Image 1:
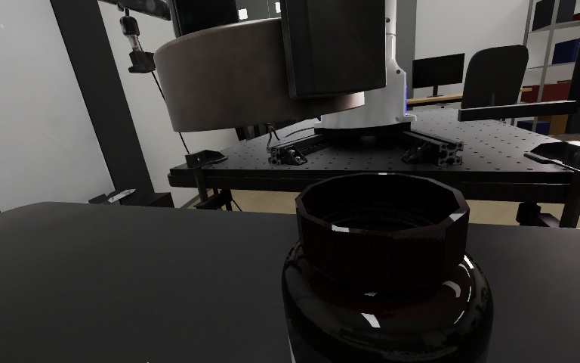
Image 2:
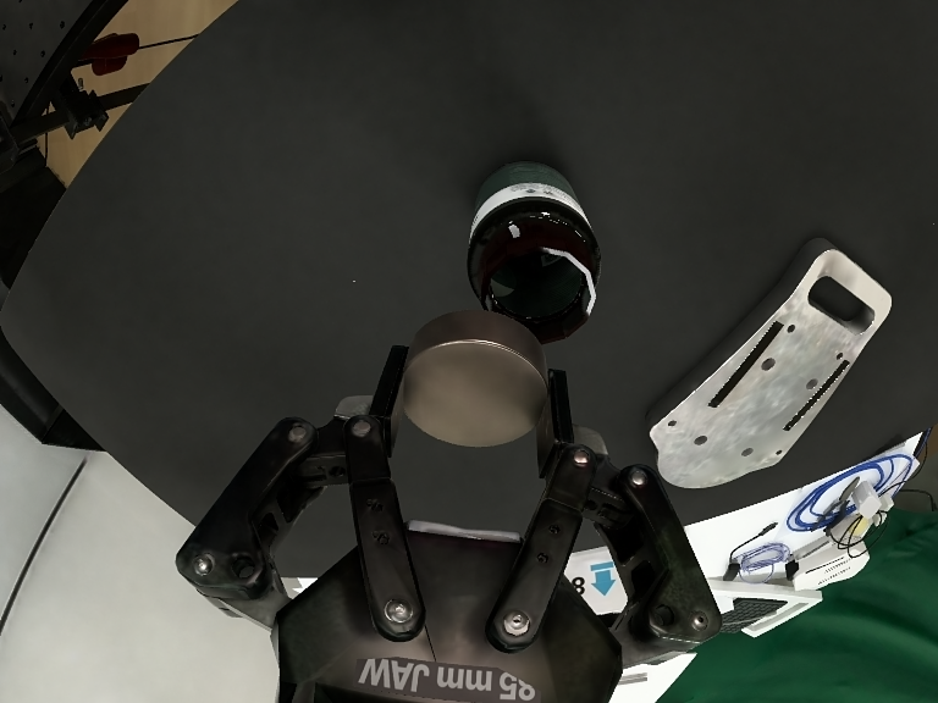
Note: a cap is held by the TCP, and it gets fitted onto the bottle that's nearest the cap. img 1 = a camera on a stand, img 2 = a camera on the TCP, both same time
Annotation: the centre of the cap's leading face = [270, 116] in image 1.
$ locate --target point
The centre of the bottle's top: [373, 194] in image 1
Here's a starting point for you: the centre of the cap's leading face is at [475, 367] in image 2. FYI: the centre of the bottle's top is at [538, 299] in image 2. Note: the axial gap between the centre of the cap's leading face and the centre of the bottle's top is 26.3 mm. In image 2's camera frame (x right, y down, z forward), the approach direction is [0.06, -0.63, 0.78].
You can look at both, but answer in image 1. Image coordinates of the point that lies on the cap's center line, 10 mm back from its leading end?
[264, 80]
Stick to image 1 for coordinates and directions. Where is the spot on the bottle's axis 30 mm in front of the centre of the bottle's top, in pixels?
[371, 91]
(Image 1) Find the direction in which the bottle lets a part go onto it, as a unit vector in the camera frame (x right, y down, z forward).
[0.11, 0.95, 0.30]
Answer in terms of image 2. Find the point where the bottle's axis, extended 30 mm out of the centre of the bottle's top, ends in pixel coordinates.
[544, 343]
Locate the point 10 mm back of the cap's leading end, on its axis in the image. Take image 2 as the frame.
[474, 385]
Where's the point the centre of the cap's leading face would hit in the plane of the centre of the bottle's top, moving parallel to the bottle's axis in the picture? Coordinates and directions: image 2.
[478, 327]
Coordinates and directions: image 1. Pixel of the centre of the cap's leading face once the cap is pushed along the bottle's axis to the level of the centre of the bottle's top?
[280, 197]
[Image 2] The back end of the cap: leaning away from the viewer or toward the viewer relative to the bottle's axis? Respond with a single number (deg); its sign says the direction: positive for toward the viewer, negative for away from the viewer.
-1
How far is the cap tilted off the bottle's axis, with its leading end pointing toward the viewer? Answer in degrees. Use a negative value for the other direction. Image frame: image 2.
1
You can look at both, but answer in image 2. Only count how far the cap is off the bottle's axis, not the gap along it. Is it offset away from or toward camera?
Away
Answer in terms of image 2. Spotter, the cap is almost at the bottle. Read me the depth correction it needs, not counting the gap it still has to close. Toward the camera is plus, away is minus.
+14 mm
